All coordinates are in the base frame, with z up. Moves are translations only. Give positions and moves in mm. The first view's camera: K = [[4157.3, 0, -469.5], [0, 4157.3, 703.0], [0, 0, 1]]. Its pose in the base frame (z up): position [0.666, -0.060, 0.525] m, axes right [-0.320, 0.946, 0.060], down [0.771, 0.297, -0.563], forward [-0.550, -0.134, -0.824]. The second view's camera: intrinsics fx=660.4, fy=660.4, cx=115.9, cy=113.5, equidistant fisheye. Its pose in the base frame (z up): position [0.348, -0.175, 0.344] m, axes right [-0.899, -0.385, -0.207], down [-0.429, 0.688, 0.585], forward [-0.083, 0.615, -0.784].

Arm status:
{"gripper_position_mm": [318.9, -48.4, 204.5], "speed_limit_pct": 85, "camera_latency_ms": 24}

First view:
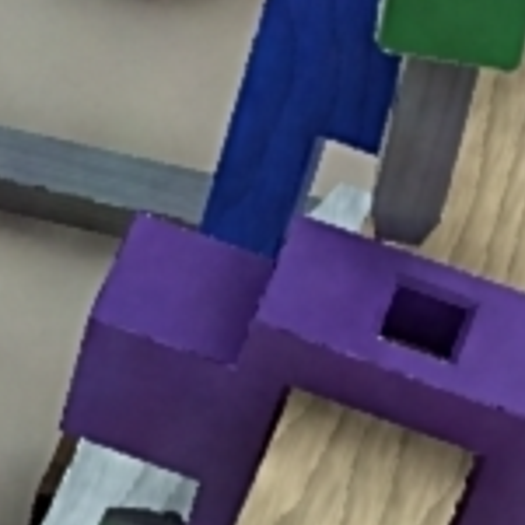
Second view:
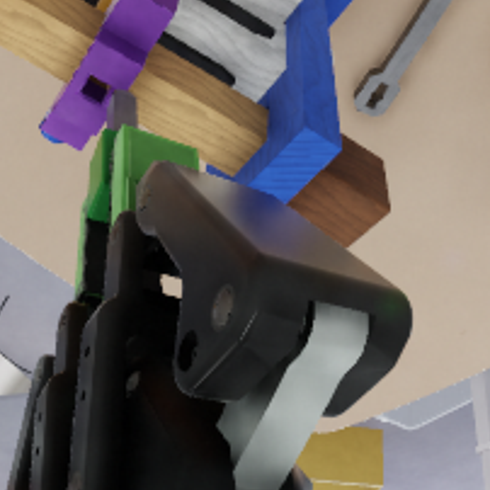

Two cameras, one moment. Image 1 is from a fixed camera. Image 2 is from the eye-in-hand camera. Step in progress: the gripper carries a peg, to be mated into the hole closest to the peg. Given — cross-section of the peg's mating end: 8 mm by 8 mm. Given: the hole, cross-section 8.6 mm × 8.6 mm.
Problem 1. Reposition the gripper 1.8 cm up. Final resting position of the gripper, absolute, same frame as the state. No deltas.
[318.9, -48.4, 222.5]
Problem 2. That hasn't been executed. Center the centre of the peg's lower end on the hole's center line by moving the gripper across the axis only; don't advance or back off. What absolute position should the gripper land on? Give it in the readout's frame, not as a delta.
[327.2, -42.9, 204.5]
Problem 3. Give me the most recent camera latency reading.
24 ms
